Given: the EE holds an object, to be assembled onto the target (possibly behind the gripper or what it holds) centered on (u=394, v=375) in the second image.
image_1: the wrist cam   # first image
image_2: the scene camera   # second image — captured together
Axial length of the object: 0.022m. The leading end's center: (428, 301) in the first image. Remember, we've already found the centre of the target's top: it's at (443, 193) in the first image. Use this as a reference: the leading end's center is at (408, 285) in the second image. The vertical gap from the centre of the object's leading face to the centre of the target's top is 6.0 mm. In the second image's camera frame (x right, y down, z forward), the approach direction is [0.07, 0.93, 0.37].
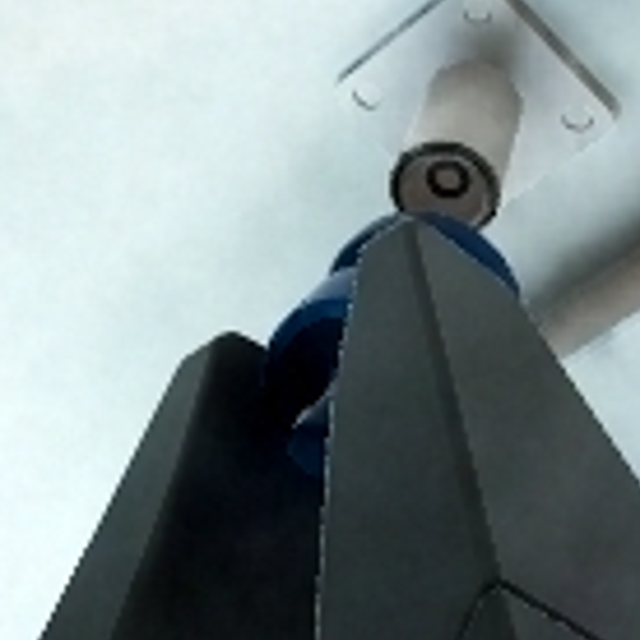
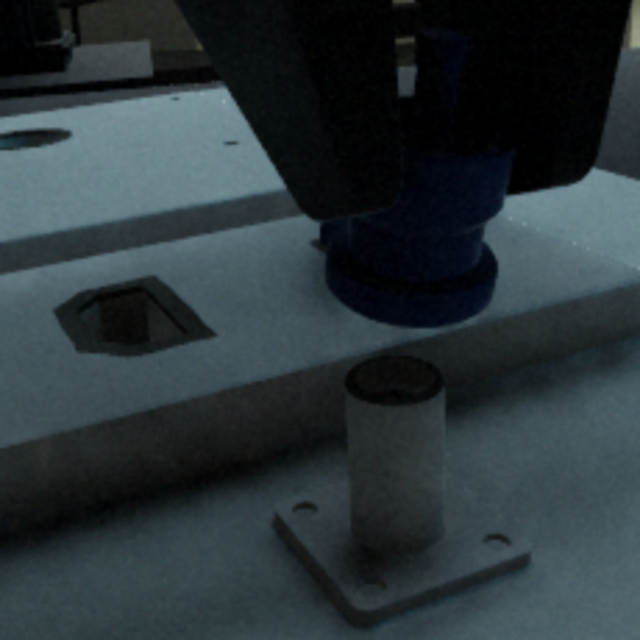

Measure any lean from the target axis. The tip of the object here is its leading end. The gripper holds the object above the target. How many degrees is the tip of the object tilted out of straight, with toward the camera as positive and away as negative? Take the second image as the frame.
-9°

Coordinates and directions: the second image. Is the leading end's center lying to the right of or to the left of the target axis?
Right

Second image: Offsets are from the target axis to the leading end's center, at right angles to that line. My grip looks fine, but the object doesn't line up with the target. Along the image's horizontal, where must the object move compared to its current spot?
To the left of it.

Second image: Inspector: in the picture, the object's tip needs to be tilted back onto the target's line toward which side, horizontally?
Right

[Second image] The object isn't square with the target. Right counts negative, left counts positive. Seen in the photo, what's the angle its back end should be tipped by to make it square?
7°

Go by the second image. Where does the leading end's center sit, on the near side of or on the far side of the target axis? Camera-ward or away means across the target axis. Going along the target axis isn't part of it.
Far side
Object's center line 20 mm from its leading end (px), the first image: (324, 435)
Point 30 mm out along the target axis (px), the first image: (361, 446)
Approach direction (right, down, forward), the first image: [0.21, -0.39, 0.90]
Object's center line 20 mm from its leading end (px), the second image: (439, 59)
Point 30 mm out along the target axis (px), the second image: (386, 6)
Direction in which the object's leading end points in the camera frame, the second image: [-0.04, 0.85, 0.52]
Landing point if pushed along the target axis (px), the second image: (408, 347)
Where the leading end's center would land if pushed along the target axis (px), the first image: (441, 258)

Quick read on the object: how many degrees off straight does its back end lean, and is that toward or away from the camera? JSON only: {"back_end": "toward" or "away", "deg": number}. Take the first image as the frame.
{"back_end": "toward", "deg": 5}
